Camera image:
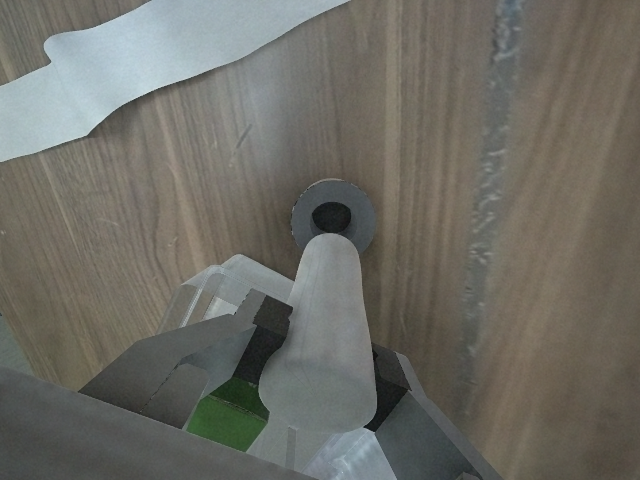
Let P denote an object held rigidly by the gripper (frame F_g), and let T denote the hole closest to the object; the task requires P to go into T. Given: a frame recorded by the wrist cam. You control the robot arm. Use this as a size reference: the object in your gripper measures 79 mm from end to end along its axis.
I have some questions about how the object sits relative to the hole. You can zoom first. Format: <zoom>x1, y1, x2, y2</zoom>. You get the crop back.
<zoom>180, 180, 480, 480</zoom>
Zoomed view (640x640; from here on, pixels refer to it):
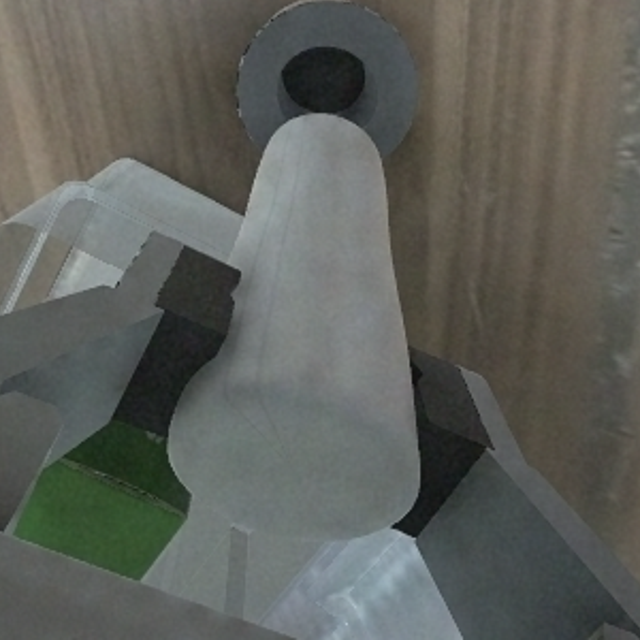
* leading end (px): (323, 162)
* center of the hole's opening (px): (327, 94)
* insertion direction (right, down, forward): [0.01, -0.29, 0.96]
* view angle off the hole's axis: 13 deg
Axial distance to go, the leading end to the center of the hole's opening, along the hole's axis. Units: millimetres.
Can't tell exactly when looking along the axis: roughly 18 to 34 mm. A side view would settle it.
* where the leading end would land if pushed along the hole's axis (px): (320, 131)
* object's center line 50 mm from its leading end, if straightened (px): (334, 268)
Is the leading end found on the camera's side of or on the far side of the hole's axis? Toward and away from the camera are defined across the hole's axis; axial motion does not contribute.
far side
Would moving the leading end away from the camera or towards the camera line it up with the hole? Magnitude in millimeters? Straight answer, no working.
towards, 11.8 mm
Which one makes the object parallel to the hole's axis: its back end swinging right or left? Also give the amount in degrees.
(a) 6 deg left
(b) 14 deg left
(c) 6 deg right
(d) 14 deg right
c
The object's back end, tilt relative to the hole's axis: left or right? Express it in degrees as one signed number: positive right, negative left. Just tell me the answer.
-6
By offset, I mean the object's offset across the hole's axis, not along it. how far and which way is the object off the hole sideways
3.9 mm left
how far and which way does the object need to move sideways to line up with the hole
3.9 mm right
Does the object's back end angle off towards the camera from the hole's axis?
no
